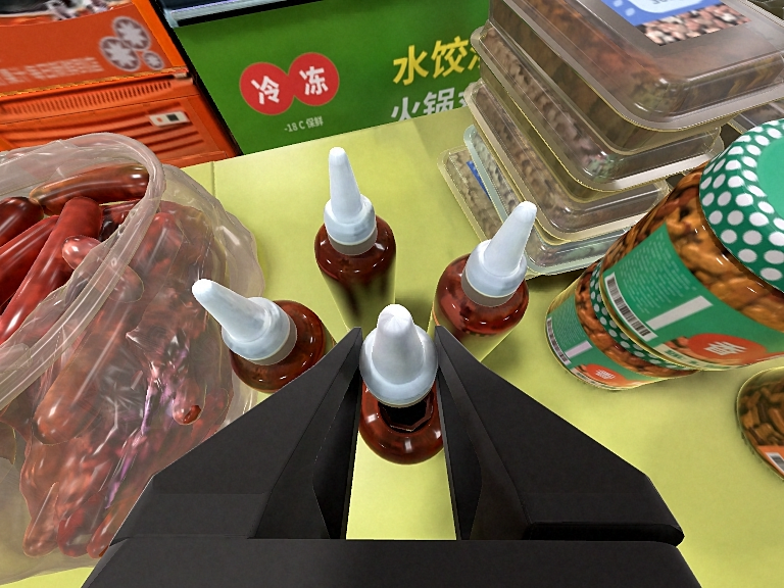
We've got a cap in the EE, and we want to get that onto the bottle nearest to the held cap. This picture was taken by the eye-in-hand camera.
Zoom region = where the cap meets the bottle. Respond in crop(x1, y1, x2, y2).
crop(320, 290, 490, 460)
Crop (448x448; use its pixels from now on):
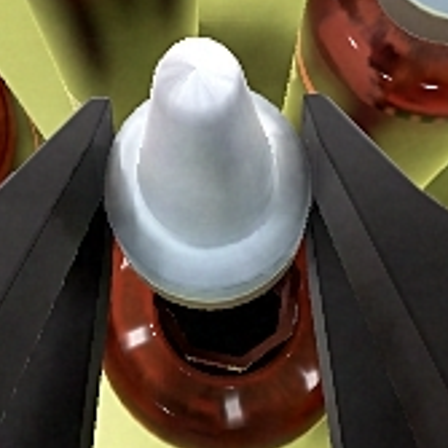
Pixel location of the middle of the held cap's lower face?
(209, 211)
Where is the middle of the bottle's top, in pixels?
(227, 287)
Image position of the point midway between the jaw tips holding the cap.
(207, 129)
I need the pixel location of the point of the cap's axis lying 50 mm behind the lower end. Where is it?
(202, 104)
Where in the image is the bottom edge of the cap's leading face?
(210, 310)
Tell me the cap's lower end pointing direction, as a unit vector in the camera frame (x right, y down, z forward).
[0.03, 0.42, 0.91]
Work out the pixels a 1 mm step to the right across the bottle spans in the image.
6.7
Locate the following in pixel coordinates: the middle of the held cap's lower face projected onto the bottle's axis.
(227, 283)
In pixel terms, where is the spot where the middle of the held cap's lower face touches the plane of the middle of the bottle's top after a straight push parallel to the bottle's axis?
(210, 218)
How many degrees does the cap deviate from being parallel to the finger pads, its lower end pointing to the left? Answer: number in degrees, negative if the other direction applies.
0
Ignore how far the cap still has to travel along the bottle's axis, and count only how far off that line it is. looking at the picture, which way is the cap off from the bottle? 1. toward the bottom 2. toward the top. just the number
2
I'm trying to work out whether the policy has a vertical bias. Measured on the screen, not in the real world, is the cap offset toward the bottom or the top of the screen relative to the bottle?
Top
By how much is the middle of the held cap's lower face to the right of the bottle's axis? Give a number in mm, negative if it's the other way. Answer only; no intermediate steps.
-2.5
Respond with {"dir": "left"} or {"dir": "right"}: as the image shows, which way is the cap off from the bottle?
{"dir": "left"}
